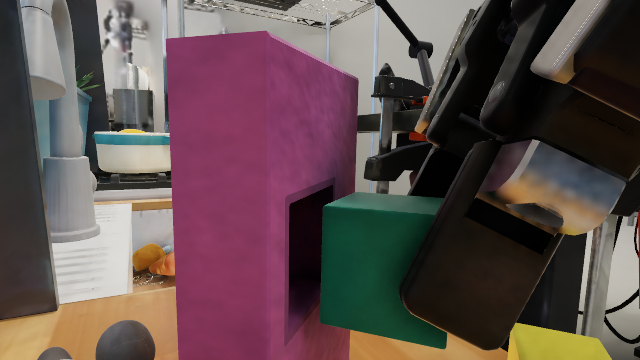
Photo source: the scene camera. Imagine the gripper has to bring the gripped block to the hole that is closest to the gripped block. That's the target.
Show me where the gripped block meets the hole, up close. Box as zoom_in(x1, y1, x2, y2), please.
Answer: zoom_in(240, 80, 520, 360)
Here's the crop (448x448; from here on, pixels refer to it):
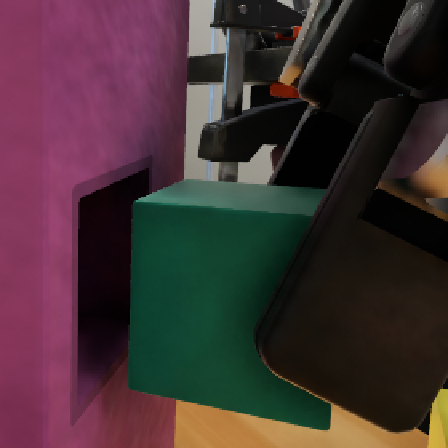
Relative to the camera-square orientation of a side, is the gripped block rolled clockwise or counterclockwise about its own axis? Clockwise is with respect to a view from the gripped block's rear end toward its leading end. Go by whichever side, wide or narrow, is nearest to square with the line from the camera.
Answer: Counterclockwise
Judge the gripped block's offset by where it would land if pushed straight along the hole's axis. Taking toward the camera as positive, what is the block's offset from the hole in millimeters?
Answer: -7 mm
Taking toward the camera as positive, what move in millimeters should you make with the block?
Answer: 7 mm
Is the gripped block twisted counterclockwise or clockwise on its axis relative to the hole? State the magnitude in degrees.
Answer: 2.7° clockwise
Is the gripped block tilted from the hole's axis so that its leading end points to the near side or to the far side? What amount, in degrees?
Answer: 0.9° to the far side
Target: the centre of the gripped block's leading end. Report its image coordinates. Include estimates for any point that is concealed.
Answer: [158, 271]
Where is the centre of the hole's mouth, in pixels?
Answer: [117, 272]
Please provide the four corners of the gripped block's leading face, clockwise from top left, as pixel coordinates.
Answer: [131, 200], [184, 178], [179, 324], [126, 391]
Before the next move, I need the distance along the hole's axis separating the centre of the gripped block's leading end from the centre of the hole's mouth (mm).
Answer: 5
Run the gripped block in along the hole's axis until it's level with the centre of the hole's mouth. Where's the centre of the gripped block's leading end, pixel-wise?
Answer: [132, 268]
